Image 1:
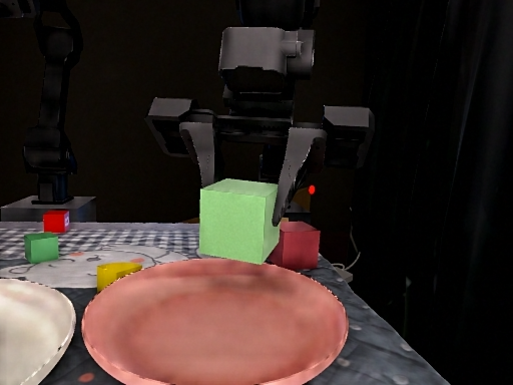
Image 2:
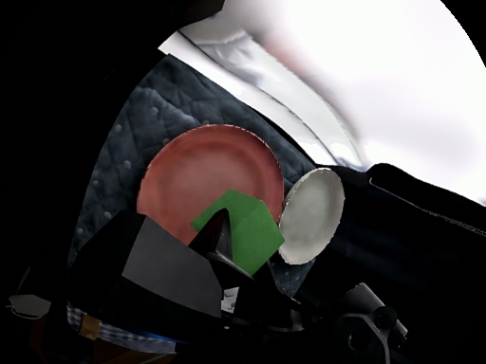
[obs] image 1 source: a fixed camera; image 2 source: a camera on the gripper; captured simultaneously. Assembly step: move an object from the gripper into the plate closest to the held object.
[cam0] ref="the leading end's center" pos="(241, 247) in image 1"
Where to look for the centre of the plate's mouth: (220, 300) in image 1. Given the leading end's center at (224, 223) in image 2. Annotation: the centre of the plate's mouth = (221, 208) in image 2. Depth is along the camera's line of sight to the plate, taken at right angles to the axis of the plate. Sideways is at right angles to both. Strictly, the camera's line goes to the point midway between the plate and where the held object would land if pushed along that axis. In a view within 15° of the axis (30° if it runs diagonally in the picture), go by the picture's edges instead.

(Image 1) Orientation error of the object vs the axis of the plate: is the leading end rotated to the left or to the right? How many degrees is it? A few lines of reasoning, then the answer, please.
Leading end at (241, 247)
30 mm back along its center line: (242, 211)
If it were straight, that would be at (243, 210)
The difference has a component of 0.2 px to the left
At about 1.27 px/mm, that's 0.2 / 1.27 = 0.2 mm
Its tail end leans asin(0.2 / 30) = 0° that way
So: 0 deg

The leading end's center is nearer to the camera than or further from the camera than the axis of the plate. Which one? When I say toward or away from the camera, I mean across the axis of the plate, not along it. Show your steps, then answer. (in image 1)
Image 1: leading end at (241, 247), plate at (220, 300)
Image 2: leading end at (224, 223), plate at (221, 208)
Let g be the gap along the axis, d the offset away from image 1's camera, and s the offset to the right in image 1
s ≈ 14.4 mm
In image 1 it looks 40.9 mm out along the axis: 0.9 g + 0.44 d - 0.01 s = 40.9
In image 2 it looks 9.7 mm across the axis (down is positive): 0.99 d + 0.14 s = 9.7
Solving: g = 41.8 mm, d = 7.8 mm
So: further

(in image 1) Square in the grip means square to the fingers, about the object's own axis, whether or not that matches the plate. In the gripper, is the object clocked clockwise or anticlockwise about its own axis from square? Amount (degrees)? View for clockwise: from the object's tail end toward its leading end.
clockwise, 9 deg

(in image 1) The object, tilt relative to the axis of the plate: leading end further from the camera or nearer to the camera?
further

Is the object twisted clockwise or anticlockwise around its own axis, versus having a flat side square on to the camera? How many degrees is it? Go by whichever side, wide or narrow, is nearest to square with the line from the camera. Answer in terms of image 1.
clockwise, 19 deg
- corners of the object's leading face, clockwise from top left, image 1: (198, 253), (224, 233), (278, 242), (261, 265)
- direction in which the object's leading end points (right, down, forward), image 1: [-0.05, 0.97, 0.22]
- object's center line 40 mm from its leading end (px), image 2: (247, 240)
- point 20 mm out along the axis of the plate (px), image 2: (229, 214)
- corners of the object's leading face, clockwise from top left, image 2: (189, 223), (230, 188), (252, 223), (218, 255)
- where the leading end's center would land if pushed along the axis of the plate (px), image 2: (209, 209)
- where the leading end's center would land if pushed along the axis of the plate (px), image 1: (238, 296)

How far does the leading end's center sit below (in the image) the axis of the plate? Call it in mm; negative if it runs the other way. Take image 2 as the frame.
10.3

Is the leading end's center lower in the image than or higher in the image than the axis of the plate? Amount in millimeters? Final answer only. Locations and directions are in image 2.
lower, 10.3 mm
